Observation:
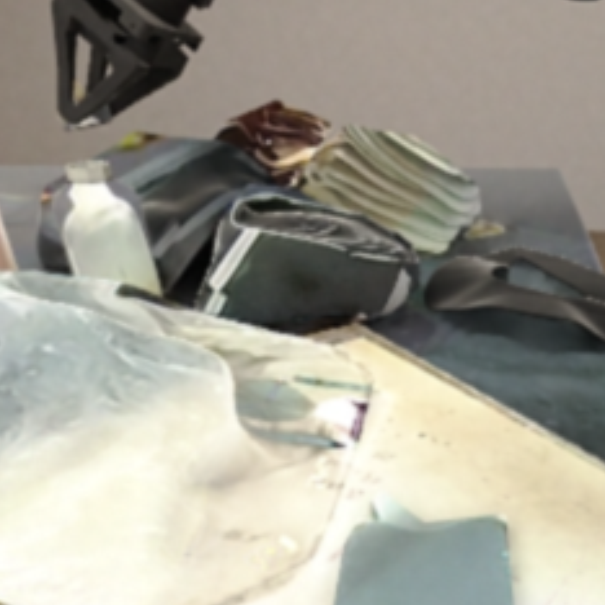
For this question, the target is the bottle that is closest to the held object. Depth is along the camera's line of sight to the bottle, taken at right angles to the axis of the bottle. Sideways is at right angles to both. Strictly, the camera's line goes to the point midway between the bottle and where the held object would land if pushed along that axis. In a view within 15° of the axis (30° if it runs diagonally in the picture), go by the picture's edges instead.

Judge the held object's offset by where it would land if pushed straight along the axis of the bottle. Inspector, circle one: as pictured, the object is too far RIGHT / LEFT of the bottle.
Right

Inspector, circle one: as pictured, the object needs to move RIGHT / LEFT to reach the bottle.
Left

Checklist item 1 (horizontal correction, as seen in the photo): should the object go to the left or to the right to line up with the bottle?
Left

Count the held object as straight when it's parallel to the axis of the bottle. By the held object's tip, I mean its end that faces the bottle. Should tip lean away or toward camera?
away

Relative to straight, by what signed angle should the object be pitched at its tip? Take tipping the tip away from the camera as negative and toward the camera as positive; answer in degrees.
-9°

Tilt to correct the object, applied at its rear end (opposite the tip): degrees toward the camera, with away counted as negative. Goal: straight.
9°

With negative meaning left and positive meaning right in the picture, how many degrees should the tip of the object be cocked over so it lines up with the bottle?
-7°

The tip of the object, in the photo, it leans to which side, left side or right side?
right

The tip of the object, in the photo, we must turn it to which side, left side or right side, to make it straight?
left
